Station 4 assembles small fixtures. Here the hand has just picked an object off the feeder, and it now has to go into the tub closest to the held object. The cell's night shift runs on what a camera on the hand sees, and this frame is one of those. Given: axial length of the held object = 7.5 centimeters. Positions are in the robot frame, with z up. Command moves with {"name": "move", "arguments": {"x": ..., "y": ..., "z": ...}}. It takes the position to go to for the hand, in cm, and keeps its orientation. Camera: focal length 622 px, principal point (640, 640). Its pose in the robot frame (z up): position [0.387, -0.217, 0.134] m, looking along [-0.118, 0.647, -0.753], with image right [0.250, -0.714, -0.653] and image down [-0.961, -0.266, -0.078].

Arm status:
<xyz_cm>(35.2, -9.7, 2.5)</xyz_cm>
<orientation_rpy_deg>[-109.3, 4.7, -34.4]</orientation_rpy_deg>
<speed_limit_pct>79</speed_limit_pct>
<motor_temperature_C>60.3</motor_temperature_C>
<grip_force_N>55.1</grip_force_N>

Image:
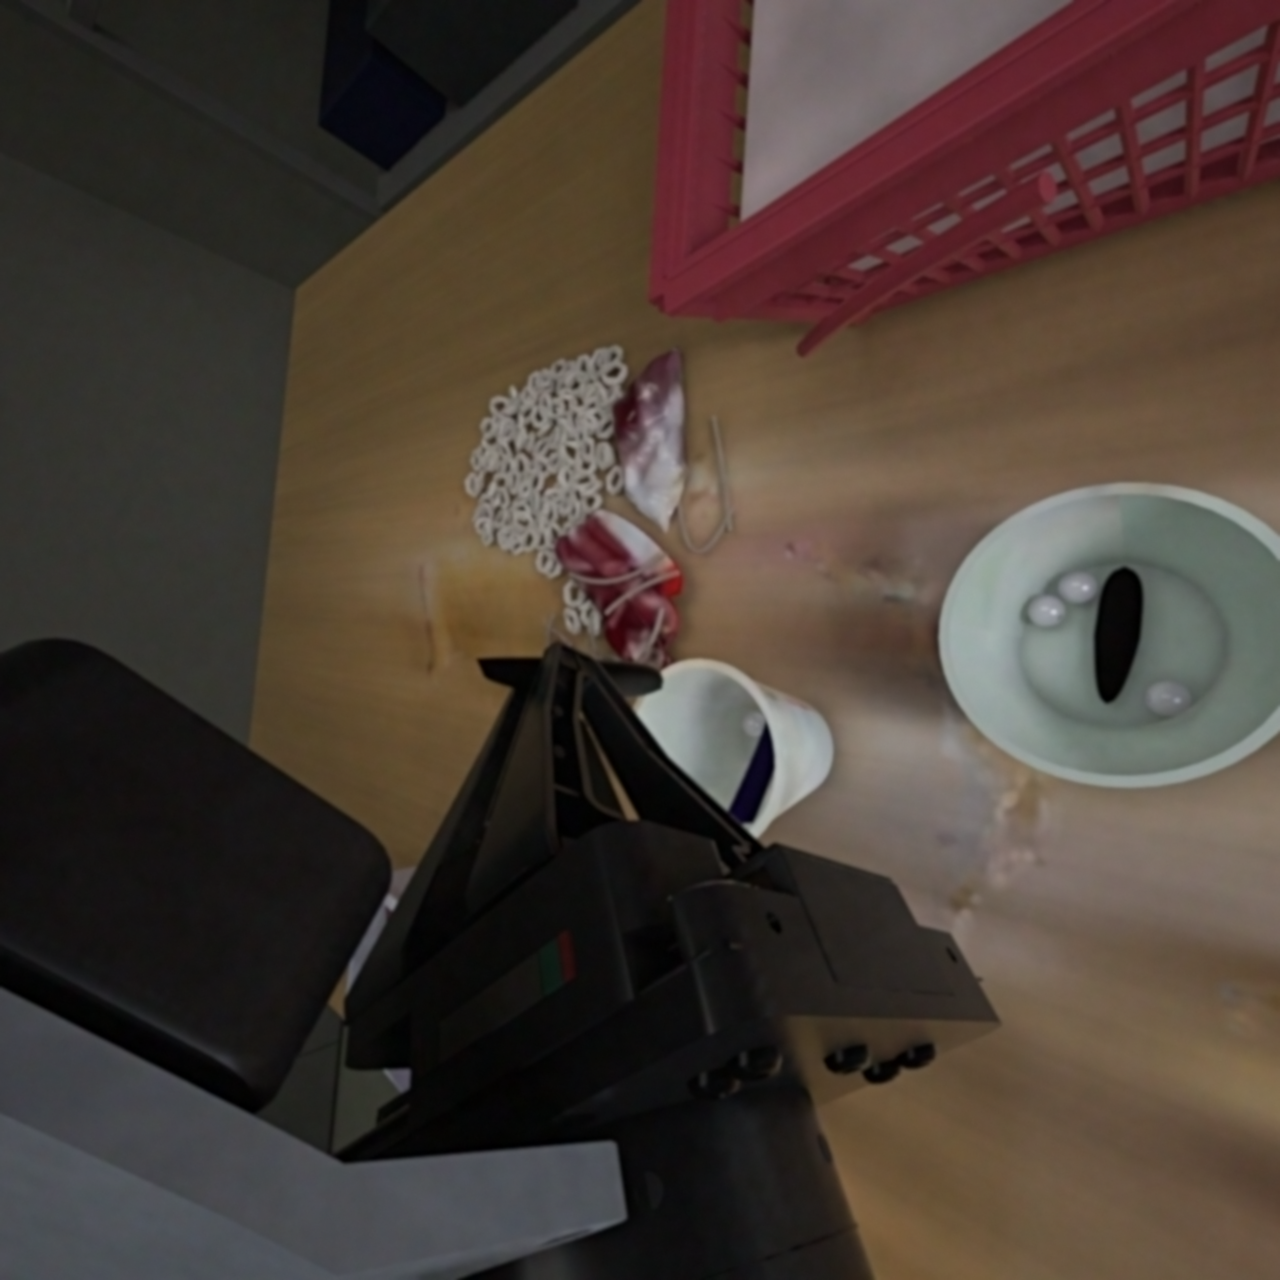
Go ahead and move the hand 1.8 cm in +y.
{"name": "move", "arguments": {"x": 35.2, "y": -7.9, "z": 2.5}}
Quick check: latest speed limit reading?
79%
